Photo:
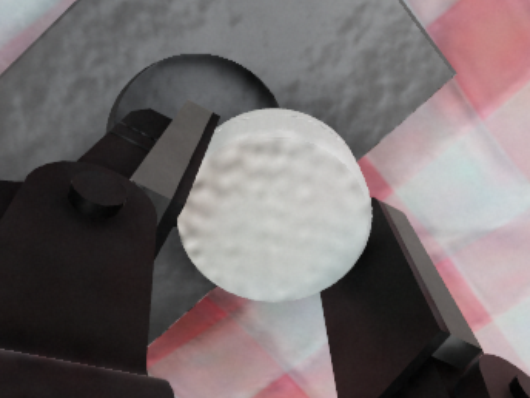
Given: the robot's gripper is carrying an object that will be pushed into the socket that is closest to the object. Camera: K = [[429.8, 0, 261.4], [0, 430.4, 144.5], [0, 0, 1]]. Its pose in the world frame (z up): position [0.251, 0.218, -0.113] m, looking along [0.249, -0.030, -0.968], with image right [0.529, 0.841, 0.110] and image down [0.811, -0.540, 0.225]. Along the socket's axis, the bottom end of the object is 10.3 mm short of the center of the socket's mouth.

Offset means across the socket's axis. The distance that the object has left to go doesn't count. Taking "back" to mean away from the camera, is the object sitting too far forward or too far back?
too far back
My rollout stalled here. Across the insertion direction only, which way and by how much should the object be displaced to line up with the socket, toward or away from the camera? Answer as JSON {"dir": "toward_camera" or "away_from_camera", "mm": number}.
{"dir": "toward_camera", "mm": 10.0}
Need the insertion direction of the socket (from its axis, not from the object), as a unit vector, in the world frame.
[0.00, 0.00, -1.00]
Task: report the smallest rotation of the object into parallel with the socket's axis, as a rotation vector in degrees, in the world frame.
[-10, -2, 0]
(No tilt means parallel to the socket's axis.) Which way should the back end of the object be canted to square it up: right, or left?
It should be canted right.
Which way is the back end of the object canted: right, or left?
It's canted left.
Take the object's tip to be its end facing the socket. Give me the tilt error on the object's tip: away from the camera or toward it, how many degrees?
Toward the camera, 6°
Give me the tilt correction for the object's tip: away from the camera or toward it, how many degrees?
Away from the camera, 6°
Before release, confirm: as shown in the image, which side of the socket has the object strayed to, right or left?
Right
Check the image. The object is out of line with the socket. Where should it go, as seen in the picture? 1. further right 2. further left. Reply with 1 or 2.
2
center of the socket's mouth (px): [198, 145]
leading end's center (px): [273, 191]
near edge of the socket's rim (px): [180, 54]
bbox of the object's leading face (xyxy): [187, 108, 359, 264]
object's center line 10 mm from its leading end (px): [274, 215]
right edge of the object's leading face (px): [359, 181]
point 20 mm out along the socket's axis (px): [194, 171]
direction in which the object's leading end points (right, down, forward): [0.01, -0.34, 0.94]
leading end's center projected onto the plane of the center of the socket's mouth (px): [267, 176]
